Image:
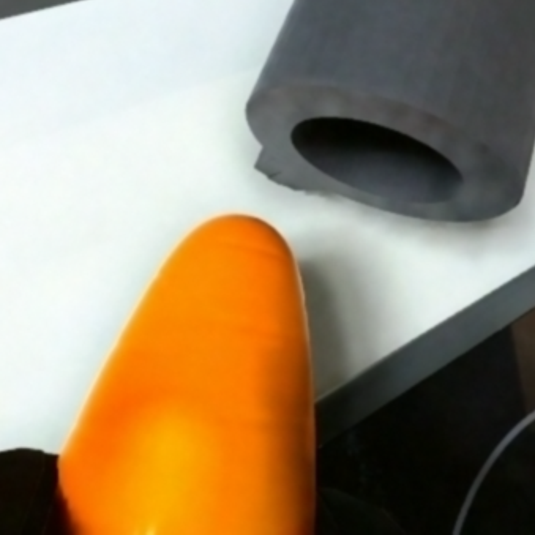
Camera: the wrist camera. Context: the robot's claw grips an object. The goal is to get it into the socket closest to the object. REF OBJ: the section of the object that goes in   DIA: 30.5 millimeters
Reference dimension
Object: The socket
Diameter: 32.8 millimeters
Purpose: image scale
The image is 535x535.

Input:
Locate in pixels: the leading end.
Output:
(246, 217)
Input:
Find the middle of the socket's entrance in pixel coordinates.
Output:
(373, 164)
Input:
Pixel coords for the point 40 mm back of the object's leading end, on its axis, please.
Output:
(188, 484)
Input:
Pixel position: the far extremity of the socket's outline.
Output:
(357, 188)
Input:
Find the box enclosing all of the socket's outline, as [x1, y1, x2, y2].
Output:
[291, 117, 463, 203]
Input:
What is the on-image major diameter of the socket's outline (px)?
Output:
182 px
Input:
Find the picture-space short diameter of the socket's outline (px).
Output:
68 px
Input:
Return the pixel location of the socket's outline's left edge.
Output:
(290, 133)
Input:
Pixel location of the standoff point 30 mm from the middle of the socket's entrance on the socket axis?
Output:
(318, 324)
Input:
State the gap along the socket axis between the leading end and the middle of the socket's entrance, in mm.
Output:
18.0 mm
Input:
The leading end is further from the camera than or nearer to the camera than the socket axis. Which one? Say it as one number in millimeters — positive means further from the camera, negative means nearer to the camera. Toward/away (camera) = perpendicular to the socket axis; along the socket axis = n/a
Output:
-1.0
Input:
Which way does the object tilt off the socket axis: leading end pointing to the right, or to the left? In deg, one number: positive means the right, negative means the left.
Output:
-10
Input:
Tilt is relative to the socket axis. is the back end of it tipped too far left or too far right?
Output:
right
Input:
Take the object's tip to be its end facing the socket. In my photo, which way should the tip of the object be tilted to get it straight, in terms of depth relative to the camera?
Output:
Toward the camera
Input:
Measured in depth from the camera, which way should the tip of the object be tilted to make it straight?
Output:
Toward the camera
